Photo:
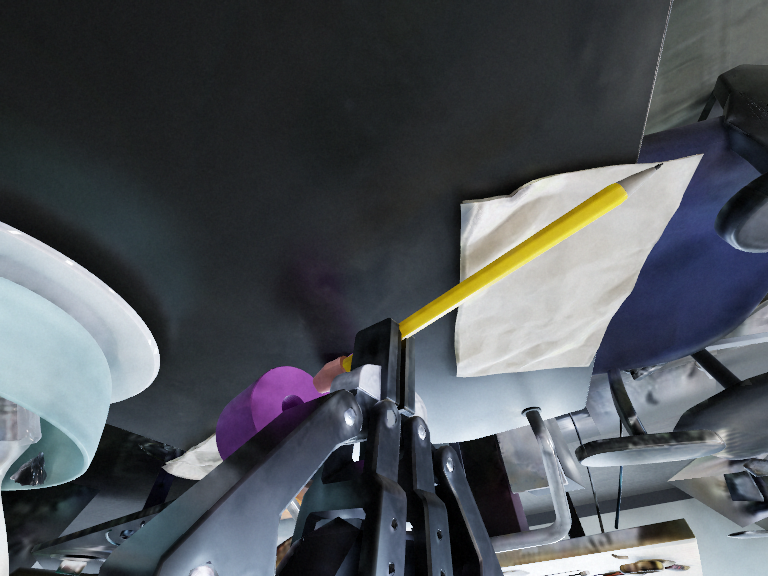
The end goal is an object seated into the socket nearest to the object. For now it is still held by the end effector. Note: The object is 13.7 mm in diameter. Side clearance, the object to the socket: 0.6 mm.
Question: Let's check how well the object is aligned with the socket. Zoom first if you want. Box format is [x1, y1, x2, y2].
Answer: [270, 360, 380, 470]
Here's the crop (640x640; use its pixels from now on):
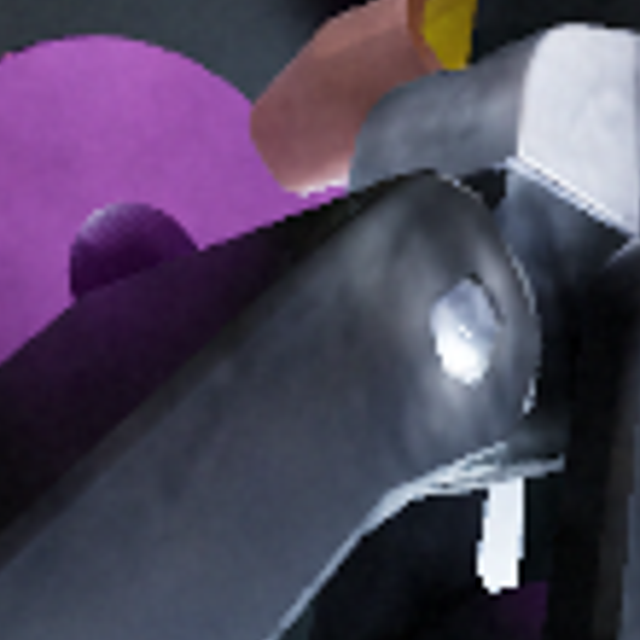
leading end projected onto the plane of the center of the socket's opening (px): x=121, y=256
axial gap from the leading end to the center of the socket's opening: 23.2 mm
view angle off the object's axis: 50°
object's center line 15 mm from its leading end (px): x=391, y=76
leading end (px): x=270, y=154
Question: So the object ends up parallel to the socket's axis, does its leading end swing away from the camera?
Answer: yes
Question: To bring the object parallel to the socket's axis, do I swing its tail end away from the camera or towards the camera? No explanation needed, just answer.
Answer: towards
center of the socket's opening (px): x=140, y=279
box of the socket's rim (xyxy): [69, 201, 207, 361]
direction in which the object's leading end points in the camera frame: [-0.76, 0.55, 0.36]
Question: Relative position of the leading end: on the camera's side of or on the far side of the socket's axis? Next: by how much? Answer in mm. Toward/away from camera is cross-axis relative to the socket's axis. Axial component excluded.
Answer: 0.4 mm to the camera's side
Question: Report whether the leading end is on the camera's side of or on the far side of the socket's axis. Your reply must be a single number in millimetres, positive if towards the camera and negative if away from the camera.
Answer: +0.4
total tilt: 7°
